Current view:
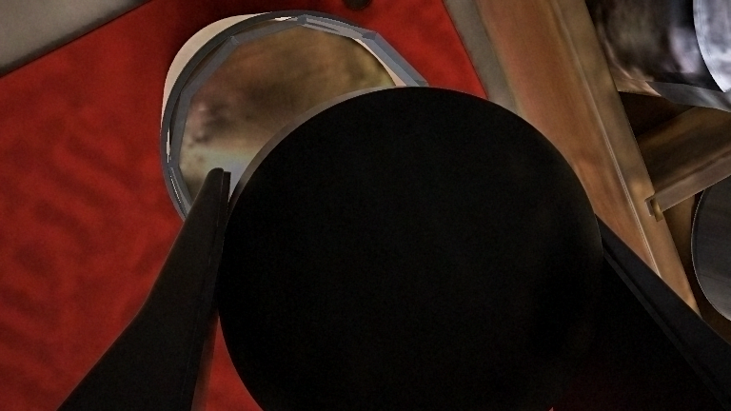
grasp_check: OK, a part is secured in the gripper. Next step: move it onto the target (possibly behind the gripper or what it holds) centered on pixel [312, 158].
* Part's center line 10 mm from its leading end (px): (415, 282)
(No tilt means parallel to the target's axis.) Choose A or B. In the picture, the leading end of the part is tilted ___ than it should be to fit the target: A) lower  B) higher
A
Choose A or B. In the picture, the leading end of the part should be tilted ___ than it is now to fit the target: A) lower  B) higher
B
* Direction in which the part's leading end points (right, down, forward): [-0.17, -0.13, 0.98]
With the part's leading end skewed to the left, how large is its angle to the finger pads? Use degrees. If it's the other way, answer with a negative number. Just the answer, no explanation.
2
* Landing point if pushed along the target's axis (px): (364, 233)
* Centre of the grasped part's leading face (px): (399, 266)
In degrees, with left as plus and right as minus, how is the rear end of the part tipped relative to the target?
+3°
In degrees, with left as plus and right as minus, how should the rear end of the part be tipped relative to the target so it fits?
-3°
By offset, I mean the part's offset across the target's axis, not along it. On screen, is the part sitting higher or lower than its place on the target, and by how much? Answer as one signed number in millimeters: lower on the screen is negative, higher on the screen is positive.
-12.7 mm
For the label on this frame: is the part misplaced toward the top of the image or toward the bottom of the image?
Bottom
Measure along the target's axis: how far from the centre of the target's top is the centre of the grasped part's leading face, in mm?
Hard to tell when looking along the axis: about 10 to 25 mm. A side view would settle it.
